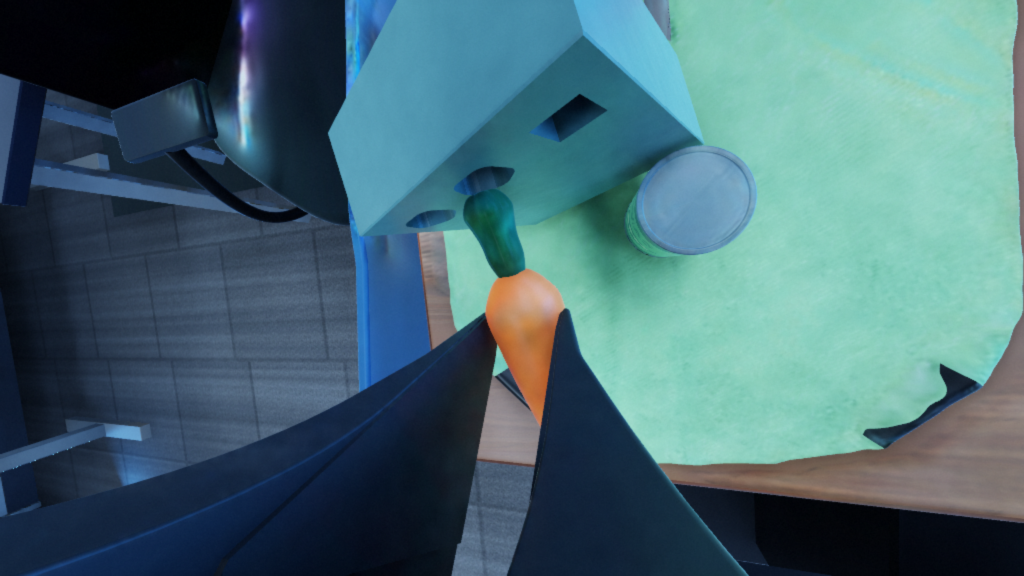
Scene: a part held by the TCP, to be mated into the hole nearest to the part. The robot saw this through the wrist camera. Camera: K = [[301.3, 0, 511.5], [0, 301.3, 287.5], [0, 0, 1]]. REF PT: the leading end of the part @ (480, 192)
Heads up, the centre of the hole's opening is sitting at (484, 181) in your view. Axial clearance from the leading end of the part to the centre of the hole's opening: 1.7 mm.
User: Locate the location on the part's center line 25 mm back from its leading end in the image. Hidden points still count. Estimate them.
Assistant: (505, 260)
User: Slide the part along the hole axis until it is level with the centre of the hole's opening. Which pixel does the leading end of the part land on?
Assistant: (479, 187)
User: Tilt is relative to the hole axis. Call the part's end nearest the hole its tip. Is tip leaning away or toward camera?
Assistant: toward
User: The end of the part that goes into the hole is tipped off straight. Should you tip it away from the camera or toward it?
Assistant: away
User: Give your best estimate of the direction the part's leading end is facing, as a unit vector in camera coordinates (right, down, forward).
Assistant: [-0.34, -0.92, -0.20]
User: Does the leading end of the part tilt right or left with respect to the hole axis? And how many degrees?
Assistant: 3 degrees left
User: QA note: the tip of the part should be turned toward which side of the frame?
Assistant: Right
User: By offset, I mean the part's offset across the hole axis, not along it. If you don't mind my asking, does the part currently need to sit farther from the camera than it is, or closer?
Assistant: closer
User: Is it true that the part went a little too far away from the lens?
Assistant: Yes
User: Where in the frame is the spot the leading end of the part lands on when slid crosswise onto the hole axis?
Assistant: (486, 185)
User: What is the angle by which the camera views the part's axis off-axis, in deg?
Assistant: 83
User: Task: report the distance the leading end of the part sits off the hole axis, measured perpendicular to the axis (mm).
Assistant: 5.0
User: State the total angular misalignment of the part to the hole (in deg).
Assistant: 12
